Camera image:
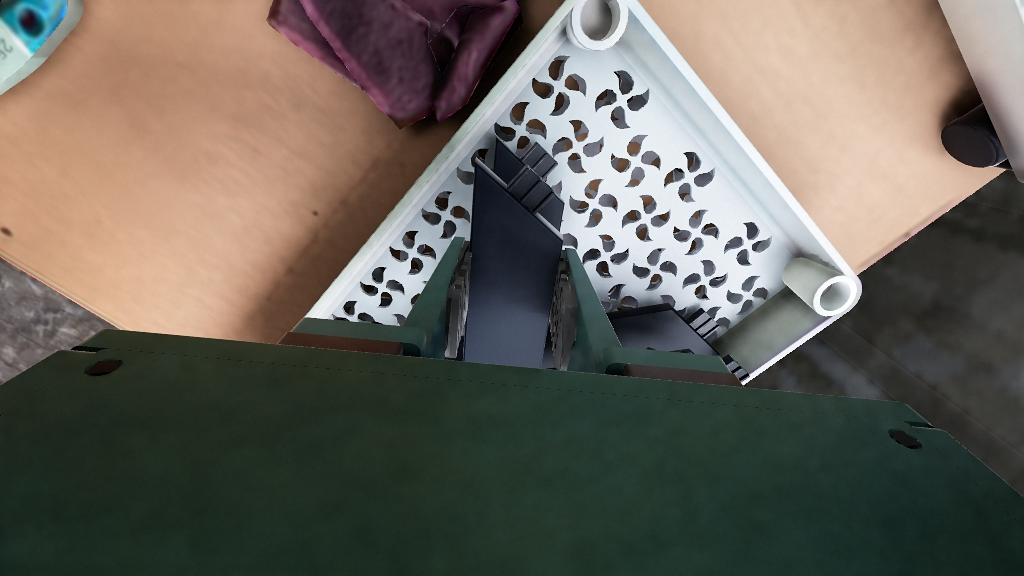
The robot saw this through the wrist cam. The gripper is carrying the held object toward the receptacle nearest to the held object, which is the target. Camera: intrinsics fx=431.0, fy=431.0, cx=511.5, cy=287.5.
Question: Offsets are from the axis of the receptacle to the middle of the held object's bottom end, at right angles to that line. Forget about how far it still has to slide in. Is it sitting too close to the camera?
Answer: No

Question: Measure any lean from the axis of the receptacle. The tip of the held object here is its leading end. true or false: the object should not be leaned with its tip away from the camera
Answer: false

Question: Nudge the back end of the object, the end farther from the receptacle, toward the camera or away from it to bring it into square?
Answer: Toward the camera

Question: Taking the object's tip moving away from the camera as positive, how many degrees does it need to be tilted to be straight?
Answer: 5°
